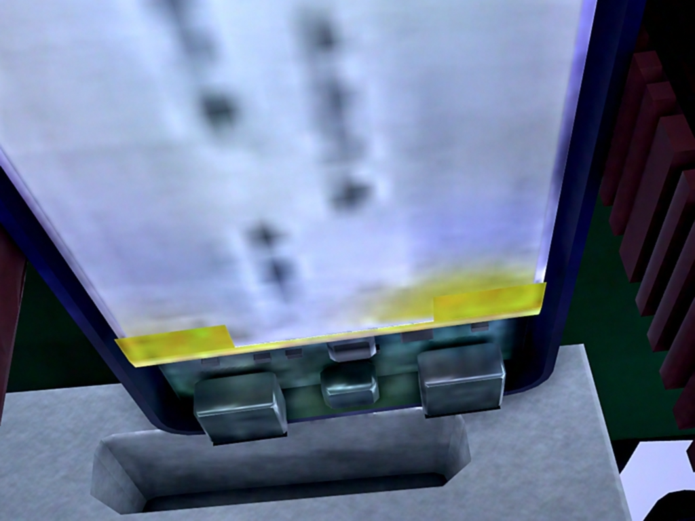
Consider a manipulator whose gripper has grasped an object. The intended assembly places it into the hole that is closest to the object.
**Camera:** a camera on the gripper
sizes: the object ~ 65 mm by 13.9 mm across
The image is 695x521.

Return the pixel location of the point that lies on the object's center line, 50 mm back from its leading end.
(314, 219)

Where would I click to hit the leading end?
(352, 396)

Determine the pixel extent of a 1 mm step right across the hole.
5.7

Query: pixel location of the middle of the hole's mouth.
(280, 458)

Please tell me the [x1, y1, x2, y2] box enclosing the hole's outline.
[90, 405, 470, 512]

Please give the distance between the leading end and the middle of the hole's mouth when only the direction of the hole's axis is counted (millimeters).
9.7 mm

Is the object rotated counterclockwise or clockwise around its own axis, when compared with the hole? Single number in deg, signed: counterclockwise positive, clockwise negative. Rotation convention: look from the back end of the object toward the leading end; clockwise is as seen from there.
1

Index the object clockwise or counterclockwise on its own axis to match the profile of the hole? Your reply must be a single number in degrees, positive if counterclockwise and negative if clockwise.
-1

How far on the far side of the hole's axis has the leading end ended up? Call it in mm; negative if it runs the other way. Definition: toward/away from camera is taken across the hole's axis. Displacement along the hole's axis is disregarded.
5.0

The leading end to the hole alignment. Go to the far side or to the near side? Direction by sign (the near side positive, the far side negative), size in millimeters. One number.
5.0

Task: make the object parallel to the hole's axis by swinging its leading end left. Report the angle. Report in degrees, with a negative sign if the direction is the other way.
4

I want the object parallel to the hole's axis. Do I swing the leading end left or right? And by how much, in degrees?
left, 4 degrees

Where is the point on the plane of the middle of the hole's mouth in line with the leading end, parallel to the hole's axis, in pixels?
(354, 418)
